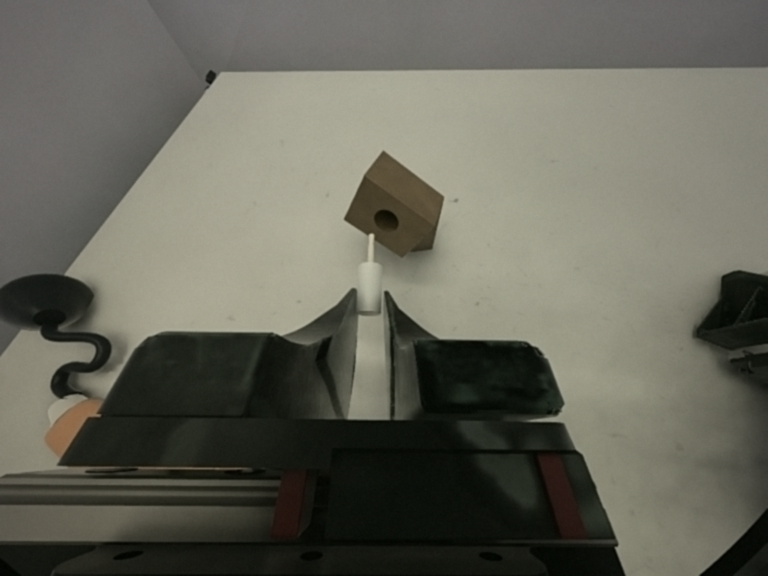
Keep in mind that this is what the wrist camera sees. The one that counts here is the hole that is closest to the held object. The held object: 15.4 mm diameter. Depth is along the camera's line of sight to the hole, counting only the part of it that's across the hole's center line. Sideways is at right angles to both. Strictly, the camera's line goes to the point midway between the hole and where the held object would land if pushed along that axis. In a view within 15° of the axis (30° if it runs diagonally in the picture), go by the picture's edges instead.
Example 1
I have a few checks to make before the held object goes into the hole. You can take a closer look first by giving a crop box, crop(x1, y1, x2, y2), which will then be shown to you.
crop(270, 160, 440, 330)
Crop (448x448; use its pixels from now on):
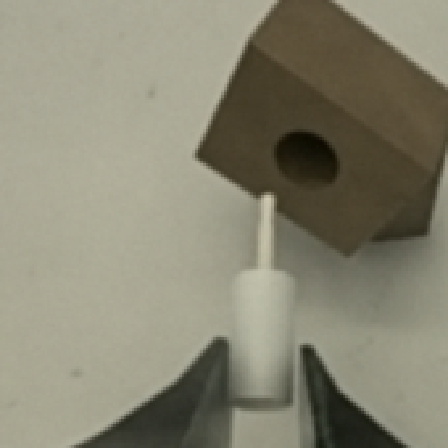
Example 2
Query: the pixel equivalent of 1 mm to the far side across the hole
2.7
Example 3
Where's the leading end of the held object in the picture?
(267, 195)
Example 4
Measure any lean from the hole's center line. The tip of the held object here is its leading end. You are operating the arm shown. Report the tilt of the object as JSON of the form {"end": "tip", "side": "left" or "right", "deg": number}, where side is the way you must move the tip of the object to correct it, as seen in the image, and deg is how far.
{"end": "tip", "side": "right", "deg": 23}
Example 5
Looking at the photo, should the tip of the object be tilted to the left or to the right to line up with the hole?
To the right.
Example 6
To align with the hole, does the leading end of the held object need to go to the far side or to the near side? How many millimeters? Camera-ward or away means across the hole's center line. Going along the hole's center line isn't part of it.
far side, 1.3 mm
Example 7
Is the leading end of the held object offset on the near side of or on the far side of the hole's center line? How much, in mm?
near side, 1.3 mm
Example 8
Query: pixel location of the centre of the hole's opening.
(306, 161)
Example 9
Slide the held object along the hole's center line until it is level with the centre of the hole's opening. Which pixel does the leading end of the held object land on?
(293, 149)
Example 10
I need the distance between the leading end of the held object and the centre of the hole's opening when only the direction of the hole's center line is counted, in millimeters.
20.6 mm
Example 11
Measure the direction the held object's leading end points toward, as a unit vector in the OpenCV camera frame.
[0.01, -0.95, 0.31]
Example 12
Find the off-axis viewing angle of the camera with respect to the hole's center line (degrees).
41 degrees
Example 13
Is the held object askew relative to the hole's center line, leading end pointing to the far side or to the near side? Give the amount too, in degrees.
near side, 11 degrees
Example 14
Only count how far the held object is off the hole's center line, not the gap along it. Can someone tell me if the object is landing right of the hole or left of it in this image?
It's landing left of it.
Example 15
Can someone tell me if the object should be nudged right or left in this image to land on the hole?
It should be nudged right.
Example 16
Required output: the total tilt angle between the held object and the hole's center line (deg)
25 degrees
